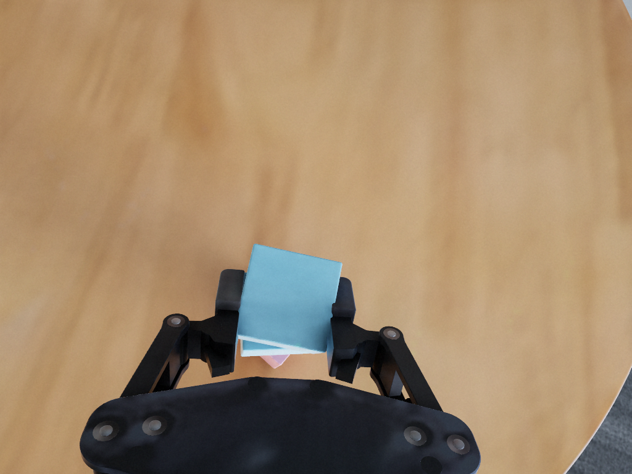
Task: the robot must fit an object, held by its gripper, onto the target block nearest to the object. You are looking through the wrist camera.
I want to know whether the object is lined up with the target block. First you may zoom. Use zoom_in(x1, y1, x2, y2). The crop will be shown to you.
zoom_in(190, 240, 350, 400)
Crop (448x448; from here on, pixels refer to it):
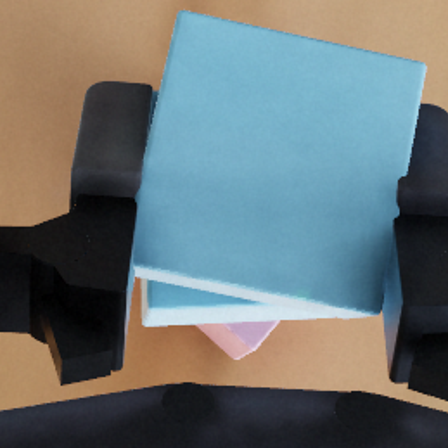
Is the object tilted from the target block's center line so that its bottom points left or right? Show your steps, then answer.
Bottom at (261, 186)
30 mm back along its center line: (278, 159)
If it were straight, that would be at (289, 143)
The difference has a component of 10.9 px left
At about 8.64 px/mm, that's 10.9 / 8.64 = 1.3 mm
Its top leans asin(1.3 / 30) = 2° that way, so its bottom points right
So: Right
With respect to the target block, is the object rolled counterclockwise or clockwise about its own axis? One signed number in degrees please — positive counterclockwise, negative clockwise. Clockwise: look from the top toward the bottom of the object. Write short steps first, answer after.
Across its bottom, its midline runs from (151, 163) to (369, 208)
Matched to the target block, that would run from (148, 190) to (371, 181)
So it's rolled about 14° clockwise
So: -14
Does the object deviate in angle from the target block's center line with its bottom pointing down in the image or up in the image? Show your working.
Bottom at (261, 186)
30 mm back along its center line: (278, 159)
If it were straight, that would be at (289, 143)
The difference has a component of 16.8 px down in the image
At about 8.59 px/mm, that's 16.8 / 8.59 = 2.0 mm
Its top leans asin(2.0 / 30) = 4° that way, so its bottom points up in the image
So: Up
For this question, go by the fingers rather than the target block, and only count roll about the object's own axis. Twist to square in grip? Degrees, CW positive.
-8°
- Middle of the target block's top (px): (256, 194)
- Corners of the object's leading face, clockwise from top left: (176, 55), (390, 101), (348, 319), (125, 274)
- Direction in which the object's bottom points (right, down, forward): [-0.13, 0.23, 0.96]
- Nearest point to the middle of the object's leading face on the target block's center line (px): (260, 188)
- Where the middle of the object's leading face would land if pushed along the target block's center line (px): (257, 191)
